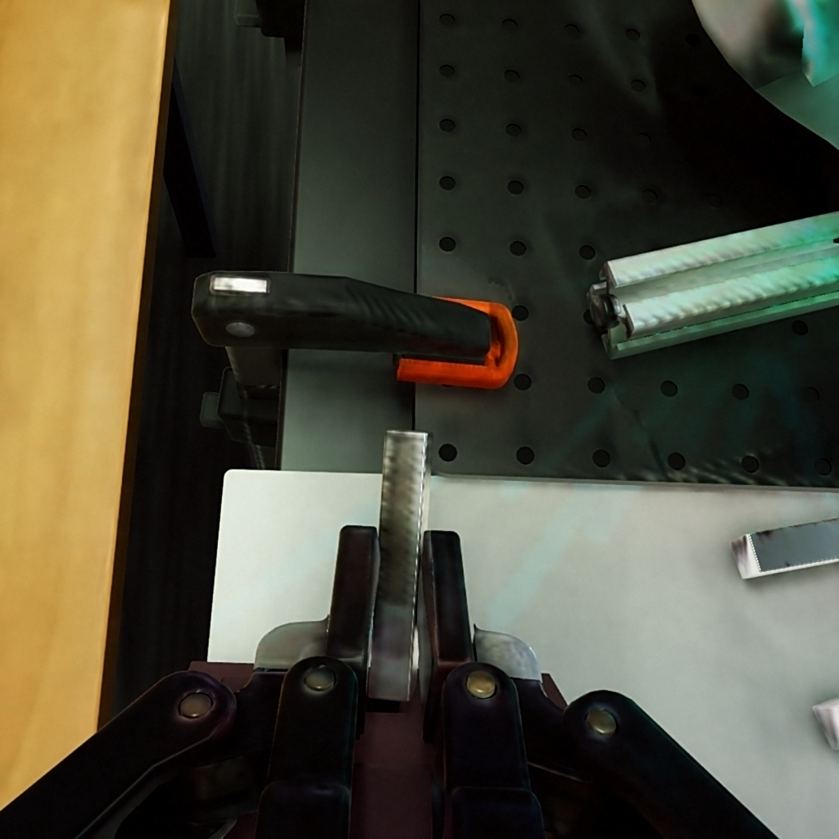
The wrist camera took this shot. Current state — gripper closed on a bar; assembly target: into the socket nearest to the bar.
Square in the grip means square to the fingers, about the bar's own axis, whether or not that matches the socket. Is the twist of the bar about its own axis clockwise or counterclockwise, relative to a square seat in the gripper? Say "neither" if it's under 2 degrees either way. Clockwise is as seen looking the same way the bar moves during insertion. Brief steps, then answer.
Across its leading end, its midline runs from [372, 690] to [413, 695]
Square in the fingers, that would run from [371, 691] to [413, 693]
So it's rolled about 10° clockwise
=> clockwise
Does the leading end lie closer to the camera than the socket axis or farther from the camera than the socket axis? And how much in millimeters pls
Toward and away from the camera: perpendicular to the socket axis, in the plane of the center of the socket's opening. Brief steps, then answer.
Leading end at [392, 692], socket at [376, 696]
Gap along the axis ≈ 3.3 mm
Pushed straight in, it lands at [391, 707]
Its miss has a component of 9.7 px closer to the camera
Scale that way ≈ 2.05 px/mm
Offset = 9.7 / 2.05 = 4.7 mm
=> closer, 4.7 mm
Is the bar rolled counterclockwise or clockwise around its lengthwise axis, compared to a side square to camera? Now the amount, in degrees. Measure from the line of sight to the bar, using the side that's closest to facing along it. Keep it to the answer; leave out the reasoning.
clockwise, 7 degrees
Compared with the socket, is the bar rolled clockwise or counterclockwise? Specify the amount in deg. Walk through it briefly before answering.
Across its leading end, its midline runs from [372, 690] to [413, 695]
Matched to the socket, that would run from [371, 692] to [413, 693]
So it's rolled about 13° clockwise
=> clockwise, 13 degrees
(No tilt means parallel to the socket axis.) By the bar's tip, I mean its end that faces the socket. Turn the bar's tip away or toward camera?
away
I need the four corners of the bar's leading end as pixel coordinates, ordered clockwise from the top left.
[376, 682], [416, 686], [409, 704], [367, 699]
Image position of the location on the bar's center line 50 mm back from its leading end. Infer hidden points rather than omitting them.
[408, 463]
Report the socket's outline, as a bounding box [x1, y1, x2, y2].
[348, 680, 405, 713]
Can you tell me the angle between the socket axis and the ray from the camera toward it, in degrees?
65 degrees
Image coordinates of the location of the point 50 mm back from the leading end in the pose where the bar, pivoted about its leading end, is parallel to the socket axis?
[409, 466]
